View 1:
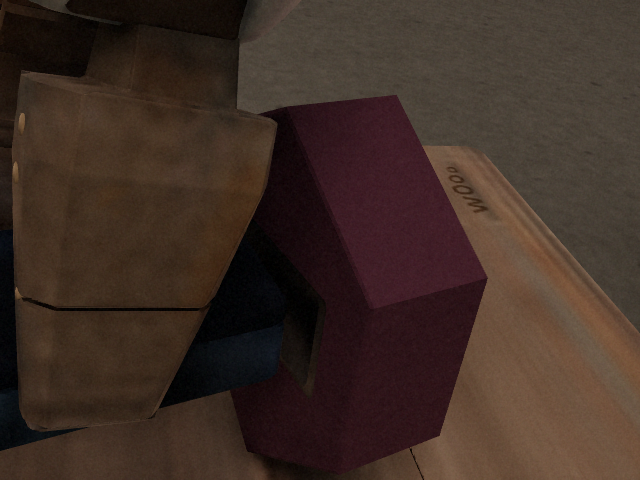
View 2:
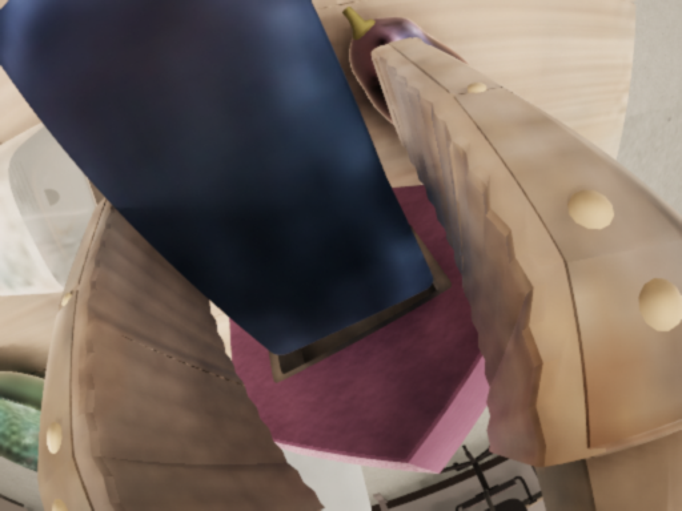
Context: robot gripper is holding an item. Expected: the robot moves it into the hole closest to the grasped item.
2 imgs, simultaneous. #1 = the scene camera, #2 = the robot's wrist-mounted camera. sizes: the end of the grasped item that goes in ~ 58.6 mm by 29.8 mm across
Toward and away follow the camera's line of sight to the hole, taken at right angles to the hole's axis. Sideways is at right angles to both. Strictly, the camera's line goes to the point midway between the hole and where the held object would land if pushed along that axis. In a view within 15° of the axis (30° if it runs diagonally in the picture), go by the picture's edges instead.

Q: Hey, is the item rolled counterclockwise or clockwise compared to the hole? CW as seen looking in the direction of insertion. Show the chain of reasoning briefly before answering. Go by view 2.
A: Across its leading end, its midline runs from (276, 326) to (418, 258)
Matched to the hole, that would run from (276, 328) to (416, 256)
So it's rolled about 2° clockwise
Answer: clockwise

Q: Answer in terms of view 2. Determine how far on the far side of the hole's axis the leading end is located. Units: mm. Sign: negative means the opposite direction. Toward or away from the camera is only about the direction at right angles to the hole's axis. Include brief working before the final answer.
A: View 2: leading end at (345, 294), hole at (344, 299)
View 1: leading end at (250, 282), hole at (264, 287)
Let g be the gap along the axis, d the offset away from view 2's camera, and s the offset to the right in view 2
s ≈ 1.5 mm
In view 2 it looks 1.4 mm out along the axis: 0.69 g + 0.73 d - 0.01 s = 1.4
In view 1 it looks -2.5 mm across the axis (down is positive): 0.9 d - 0.44 s = -2.5
Solving: g = 4.2 mm, d = -2.0 mm
Answer: -2.0

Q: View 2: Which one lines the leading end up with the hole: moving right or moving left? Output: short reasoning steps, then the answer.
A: Leading end at (345, 294), hole at (344, 299)
Gap along the axis ≈ 4.1 mm
Pushed straight in, it lands at (350, 300)
Its miss has a component of 4.2 px right
Scale that way ≈ 2.78 px/mm
Offset = 4.2 / 2.78 = 1.5 mm
Answer: left

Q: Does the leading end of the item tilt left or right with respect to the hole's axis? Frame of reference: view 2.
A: left
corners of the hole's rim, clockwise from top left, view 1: (227, 195), (319, 301), (305, 389), (221, 275)
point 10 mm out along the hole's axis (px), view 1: (236, 293)
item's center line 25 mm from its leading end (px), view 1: (174, 296)
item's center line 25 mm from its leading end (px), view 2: (312, 246)
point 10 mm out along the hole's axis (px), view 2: (331, 284)
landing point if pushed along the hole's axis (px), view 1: (262, 279)
